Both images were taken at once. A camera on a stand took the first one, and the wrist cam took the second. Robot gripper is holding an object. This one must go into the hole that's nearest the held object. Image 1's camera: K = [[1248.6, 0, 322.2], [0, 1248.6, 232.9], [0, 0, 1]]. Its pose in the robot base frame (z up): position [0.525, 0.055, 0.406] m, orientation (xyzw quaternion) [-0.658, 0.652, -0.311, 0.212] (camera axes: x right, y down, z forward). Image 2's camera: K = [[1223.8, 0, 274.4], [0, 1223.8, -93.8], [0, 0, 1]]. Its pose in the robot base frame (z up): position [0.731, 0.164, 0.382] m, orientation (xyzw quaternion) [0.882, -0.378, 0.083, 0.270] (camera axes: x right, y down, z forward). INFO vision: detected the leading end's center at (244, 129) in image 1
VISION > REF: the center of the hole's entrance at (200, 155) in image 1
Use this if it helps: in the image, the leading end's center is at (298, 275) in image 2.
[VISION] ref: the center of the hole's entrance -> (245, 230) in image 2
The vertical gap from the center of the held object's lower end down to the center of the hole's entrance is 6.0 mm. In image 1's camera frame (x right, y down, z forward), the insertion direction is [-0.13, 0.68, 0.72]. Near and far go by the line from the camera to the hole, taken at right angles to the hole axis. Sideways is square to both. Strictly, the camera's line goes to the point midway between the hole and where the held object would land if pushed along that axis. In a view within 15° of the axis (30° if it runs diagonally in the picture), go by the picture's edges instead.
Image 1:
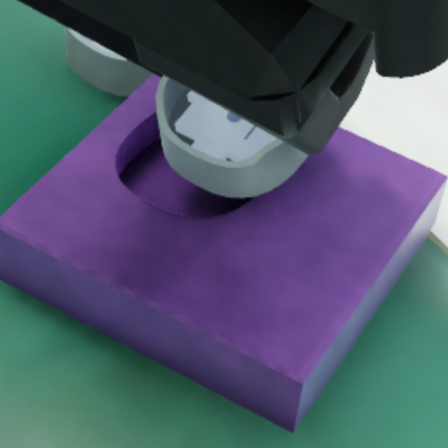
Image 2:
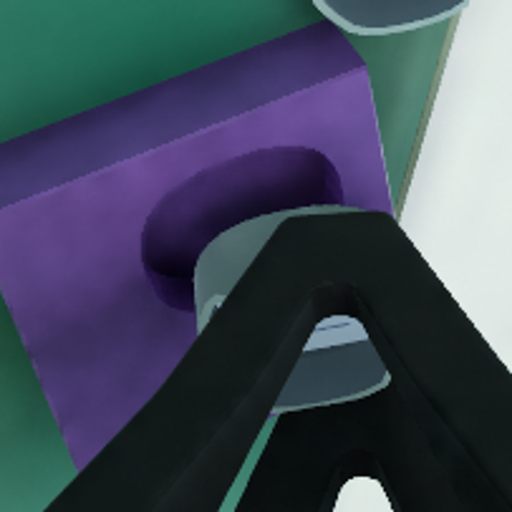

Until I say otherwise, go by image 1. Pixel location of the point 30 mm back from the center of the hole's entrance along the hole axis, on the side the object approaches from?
(211, 17)
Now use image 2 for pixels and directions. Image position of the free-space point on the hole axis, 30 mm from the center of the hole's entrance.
(329, 391)
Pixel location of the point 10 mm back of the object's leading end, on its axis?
(309, 331)
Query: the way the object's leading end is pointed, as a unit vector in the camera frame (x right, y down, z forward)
[-0.12, -0.47, 0.87]
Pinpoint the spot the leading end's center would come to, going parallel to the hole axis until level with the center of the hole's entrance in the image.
(283, 247)
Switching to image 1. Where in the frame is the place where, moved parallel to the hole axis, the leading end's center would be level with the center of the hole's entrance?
(241, 154)
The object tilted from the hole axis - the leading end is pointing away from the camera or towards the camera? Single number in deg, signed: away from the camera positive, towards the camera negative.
12
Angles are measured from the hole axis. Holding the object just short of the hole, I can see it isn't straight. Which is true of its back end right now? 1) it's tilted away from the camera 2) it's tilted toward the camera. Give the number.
2
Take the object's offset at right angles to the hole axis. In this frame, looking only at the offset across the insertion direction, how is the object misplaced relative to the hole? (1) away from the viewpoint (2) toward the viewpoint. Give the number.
1
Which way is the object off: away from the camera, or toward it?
away
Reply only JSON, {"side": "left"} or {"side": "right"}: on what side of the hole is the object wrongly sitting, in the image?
{"side": "right"}
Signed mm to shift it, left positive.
7.2 mm
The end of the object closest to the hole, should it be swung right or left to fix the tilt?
It should be swung left.
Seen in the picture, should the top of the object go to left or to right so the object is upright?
right
